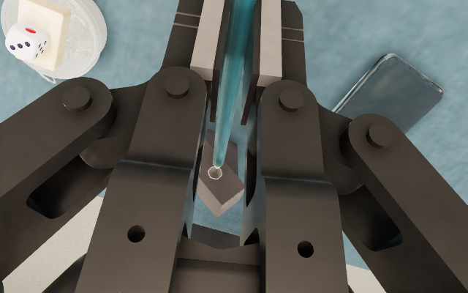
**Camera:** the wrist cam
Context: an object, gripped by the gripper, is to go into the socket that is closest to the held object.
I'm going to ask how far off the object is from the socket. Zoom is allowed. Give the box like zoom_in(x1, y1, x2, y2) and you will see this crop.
zoom_in(180, 130, 280, 230)
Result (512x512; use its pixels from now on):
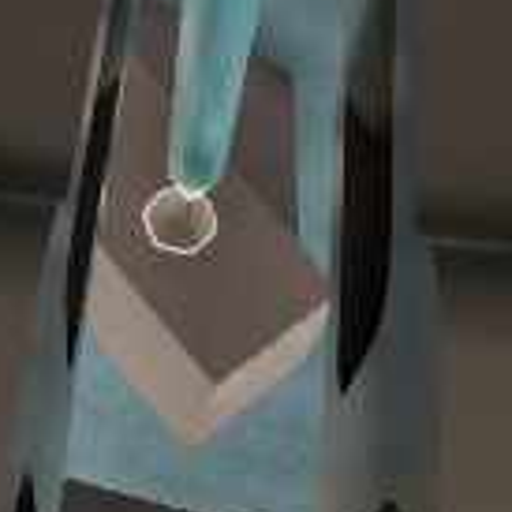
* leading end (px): (189, 202)
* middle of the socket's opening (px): (180, 220)
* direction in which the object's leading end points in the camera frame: [-0.10, 0.37, 0.92]
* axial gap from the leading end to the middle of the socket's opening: 5.8 mm
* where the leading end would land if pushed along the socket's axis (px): (184, 219)
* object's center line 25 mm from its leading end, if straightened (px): (215, 114)
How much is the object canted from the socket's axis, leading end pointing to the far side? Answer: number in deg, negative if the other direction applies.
9
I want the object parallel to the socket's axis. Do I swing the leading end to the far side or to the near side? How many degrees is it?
near side, 9 degrees
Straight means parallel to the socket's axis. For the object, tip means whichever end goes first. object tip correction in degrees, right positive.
-2
